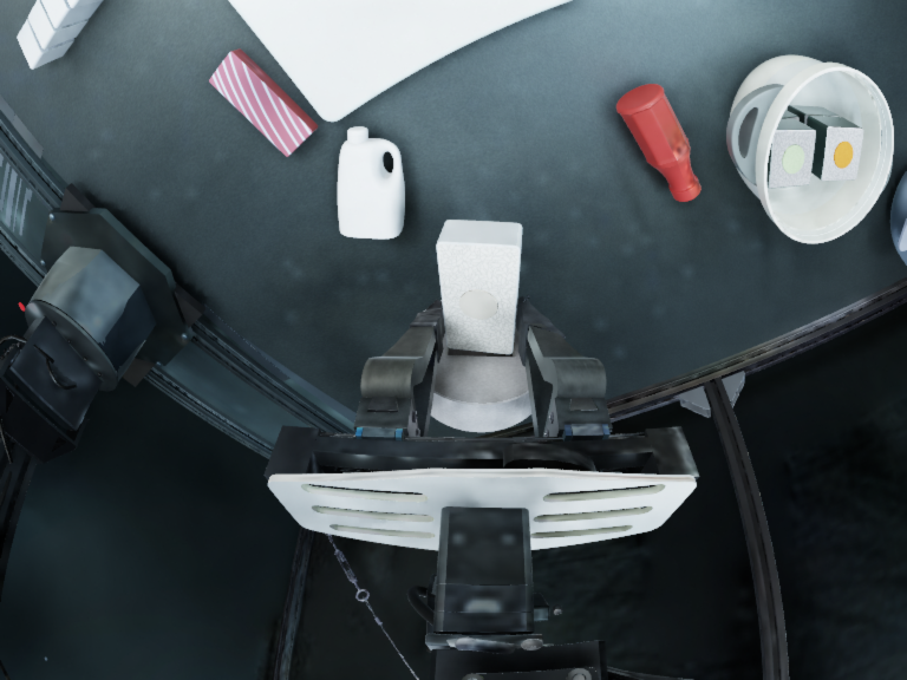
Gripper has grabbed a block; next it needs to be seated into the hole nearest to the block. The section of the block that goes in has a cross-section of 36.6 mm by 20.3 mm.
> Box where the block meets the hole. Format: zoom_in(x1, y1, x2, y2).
zoom_in(370, 170, 590, 390)
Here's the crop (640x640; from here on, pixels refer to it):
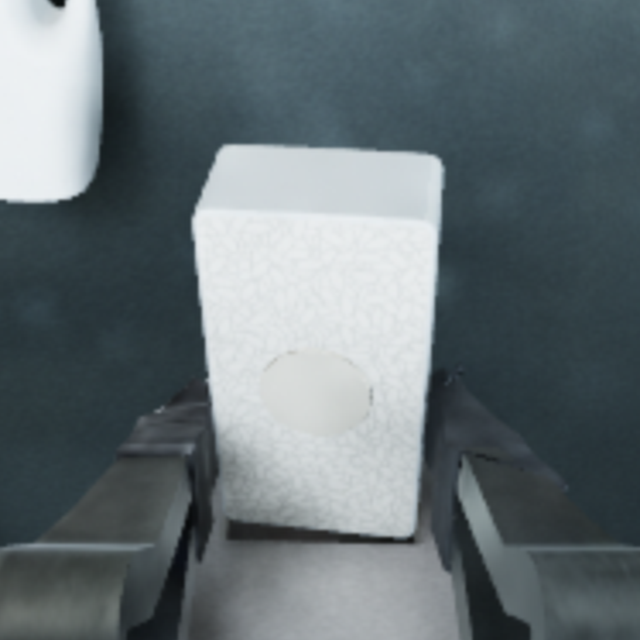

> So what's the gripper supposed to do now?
Twist the block 7° counterclockwise, as seen from its tail end. Then push it straight in.

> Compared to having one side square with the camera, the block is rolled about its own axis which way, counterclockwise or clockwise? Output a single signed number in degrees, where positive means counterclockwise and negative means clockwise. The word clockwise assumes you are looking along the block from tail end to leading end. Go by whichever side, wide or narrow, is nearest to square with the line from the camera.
-7

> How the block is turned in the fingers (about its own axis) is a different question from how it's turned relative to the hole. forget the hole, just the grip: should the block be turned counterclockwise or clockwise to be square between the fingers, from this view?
counterclockwise
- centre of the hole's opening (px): (322, 498)
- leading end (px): (324, 491)
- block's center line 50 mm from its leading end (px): (325, 283)
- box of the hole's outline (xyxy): [218, 454, 423, 545]
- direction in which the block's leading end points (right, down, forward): [0.05, 0.68, 0.73]
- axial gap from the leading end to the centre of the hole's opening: 1.8 mm
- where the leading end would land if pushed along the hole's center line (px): (324, 497)
